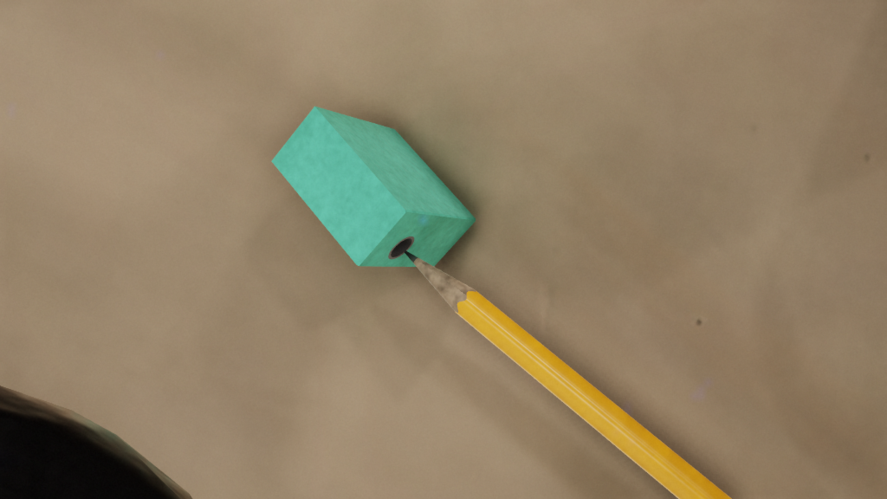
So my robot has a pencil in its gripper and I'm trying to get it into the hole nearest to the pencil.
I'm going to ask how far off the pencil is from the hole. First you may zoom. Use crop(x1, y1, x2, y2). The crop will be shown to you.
crop(340, 210, 510, 380)
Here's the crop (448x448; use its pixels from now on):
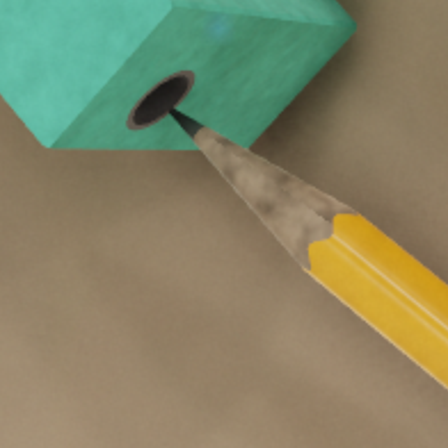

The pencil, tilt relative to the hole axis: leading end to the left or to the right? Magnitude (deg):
Left, 9°

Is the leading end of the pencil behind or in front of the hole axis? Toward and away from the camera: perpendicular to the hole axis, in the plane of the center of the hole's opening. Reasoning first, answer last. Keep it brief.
Leading end at [170, 109], hole at [161, 100]
Gap along the axis ≈ 0.5 mm
Pushed straight in, it lands at [166, 105]
Its miss has a component of 7.6 px away from the viewer
Scale that way ≈ 3.98 px/mm
Offset = 7.6 / 3.98 = 1.9 mm
Answer: Behind

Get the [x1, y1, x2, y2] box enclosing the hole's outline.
[133, 75, 188, 125]

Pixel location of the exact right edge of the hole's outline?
[187, 77]

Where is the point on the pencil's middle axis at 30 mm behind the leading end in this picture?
[417, 312]

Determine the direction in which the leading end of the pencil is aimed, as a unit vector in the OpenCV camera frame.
[-0.73, -0.59, 0.35]

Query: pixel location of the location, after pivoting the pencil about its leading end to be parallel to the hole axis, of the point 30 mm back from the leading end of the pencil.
[379, 354]

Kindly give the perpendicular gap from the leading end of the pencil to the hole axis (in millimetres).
1.9 mm
